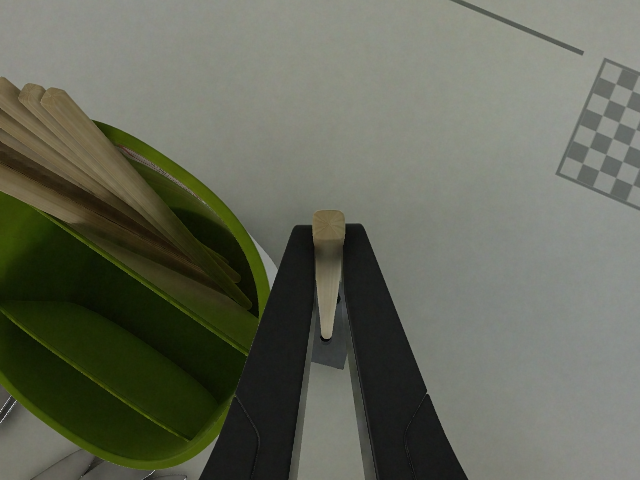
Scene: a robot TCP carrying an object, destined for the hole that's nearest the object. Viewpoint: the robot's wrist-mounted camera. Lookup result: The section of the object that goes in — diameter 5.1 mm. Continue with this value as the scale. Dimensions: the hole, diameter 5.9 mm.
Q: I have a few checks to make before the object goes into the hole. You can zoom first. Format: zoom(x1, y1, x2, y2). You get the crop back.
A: zoom(270, 270, 370, 370)
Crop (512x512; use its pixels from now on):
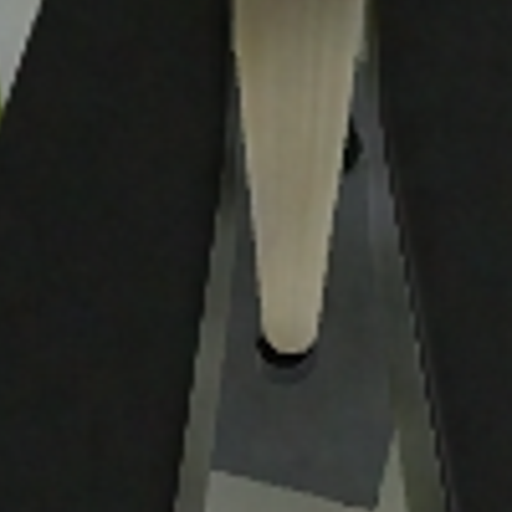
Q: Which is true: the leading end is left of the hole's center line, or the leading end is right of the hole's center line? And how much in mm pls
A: 0 mm
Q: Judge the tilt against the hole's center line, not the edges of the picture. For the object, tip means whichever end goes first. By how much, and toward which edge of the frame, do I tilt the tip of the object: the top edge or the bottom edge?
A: 8° toward the top edge
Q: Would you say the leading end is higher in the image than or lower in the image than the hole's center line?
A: higher
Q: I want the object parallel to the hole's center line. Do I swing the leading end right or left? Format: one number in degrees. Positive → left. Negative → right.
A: 0
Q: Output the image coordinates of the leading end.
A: [290, 327]
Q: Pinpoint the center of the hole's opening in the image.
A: [285, 354]
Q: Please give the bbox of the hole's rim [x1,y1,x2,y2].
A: [254, 322, 317, 385]
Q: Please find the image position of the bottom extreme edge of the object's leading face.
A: [290, 354]
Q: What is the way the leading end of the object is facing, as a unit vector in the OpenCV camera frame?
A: [0.01, 0.24, 0.97]
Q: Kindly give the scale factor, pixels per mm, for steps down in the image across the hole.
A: 10.7
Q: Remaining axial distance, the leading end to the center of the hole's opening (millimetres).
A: Unclear from nearly end-on: roughly 0 to 19 mm. A look from the side would help.
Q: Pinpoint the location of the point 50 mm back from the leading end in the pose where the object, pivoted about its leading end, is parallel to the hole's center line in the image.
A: [294, 360]
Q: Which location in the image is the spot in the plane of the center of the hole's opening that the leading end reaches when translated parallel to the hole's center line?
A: [290, 324]
